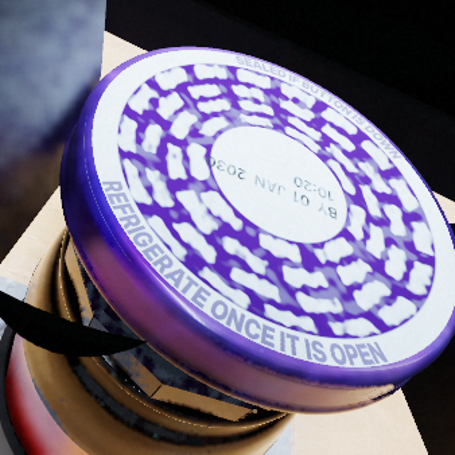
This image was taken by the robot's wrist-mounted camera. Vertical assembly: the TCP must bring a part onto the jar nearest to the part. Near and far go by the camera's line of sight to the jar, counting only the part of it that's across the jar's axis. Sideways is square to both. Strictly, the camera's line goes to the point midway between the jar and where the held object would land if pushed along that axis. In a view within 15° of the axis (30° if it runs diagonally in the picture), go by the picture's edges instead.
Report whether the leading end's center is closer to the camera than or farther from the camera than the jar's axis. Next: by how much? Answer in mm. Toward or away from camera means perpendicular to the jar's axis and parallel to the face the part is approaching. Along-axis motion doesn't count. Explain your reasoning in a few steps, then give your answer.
Leading end at (256, 210), jar at (223, 249)
Gap along the axis ≈ 17.7 mm
Pushed straight on, it lands at (217, 263)
Its miss has a component of 14.0 px closer to the camera
Scale that way ≈ 3.99 px/mm
Offset = 14.0 / 3.99 = 3.5 mm
Answer: 3.5 mm closer
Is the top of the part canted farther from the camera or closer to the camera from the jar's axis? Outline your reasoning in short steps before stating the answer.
If it were straight, the part would be seen about 45° from end-on
It's seen about 49° from end-on
Its top leans 49 - 45 = 4° farther from the camera, so its leading end points closer to the camera
Answer: Farther
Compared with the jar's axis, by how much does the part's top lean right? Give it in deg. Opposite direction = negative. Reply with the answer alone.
1
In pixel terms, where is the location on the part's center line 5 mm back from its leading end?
(270, 192)
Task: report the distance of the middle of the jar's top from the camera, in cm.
10.7 cm
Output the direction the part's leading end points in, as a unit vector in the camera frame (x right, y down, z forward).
[-0.34, 0.63, 0.70]
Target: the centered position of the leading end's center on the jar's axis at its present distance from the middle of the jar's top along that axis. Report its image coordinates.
(261, 197)
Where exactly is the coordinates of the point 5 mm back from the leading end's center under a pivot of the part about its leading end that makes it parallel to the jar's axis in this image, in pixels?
(269, 193)
